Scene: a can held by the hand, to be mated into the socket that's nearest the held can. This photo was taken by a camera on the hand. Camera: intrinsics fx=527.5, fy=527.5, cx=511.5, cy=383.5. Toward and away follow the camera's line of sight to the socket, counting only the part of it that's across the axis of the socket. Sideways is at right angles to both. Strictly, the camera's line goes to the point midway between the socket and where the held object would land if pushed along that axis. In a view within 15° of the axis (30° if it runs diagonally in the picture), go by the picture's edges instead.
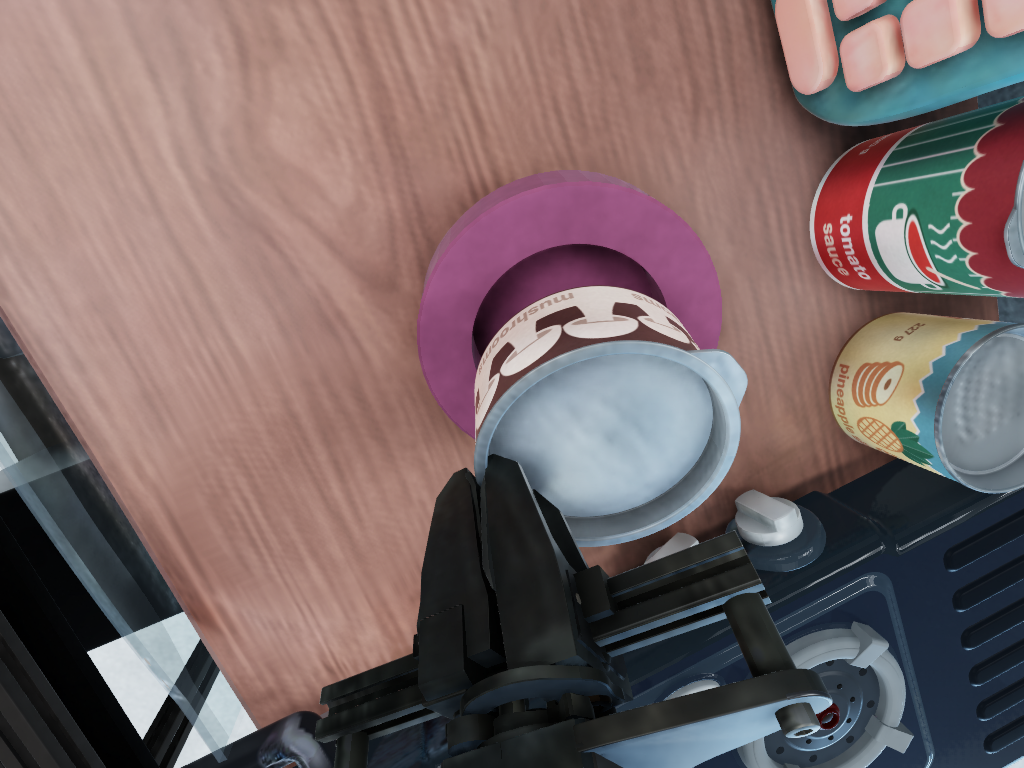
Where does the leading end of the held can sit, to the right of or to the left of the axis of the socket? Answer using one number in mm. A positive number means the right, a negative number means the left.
-0.8
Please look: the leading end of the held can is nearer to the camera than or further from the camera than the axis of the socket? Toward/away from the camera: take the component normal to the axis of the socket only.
further
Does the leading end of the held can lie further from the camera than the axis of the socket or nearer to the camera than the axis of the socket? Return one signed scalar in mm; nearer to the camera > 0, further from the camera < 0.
-1.4
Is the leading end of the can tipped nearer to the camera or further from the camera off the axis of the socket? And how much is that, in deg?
4 degrees nearer
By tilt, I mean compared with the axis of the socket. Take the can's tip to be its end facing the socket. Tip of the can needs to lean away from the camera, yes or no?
Yes
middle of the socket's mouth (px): (571, 343)
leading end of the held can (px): (584, 386)
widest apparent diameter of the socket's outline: 201 px
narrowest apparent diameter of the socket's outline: 177 px
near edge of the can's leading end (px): (549, 292)
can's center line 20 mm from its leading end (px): (598, 428)
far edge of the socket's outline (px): (599, 419)
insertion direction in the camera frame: [-0.06, -0.50, 0.87]
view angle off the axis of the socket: 27 degrees
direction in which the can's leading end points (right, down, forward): [-0.08, -0.56, 0.83]
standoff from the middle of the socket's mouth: 27.0 mm
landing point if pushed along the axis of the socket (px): (570, 347)
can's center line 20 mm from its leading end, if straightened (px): (598, 424)
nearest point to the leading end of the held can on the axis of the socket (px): (585, 382)
